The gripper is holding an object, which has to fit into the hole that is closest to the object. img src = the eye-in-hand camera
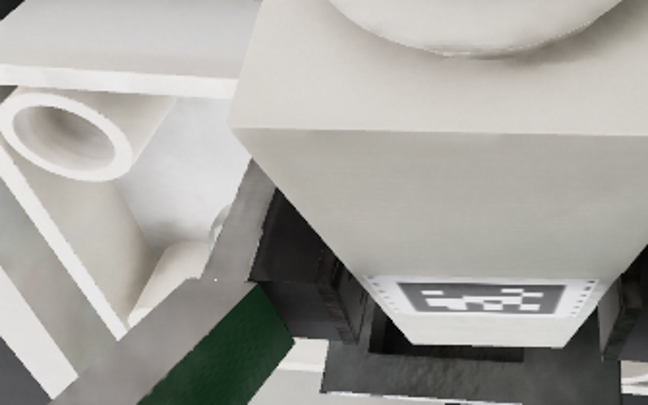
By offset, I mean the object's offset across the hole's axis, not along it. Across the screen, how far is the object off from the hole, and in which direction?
8.3 mm to the right
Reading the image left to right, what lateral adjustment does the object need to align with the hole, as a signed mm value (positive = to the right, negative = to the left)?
-8.3 mm
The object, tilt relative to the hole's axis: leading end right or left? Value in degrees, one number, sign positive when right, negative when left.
0
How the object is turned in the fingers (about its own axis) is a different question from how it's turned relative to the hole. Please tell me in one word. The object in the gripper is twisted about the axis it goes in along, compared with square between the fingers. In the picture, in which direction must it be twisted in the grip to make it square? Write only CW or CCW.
CW
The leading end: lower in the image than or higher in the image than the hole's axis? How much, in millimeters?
higher, 0.3 mm
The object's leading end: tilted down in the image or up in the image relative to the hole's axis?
down
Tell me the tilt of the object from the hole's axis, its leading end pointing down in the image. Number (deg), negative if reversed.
3
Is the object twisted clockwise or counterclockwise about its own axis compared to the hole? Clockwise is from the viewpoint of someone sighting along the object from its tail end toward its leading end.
counterclockwise
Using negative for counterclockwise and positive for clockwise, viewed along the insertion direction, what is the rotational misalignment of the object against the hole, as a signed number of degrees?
-2°
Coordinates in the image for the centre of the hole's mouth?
[452, 274]
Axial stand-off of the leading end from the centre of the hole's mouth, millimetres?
Hard to tell when looking along the axis: roughly 2 to 18 mm. A look from the side would help.
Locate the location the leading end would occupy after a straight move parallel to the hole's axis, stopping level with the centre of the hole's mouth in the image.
[489, 272]
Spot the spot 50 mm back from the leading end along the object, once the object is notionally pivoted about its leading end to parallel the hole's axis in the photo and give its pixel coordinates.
[489, 201]
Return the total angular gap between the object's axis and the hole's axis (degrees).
3°
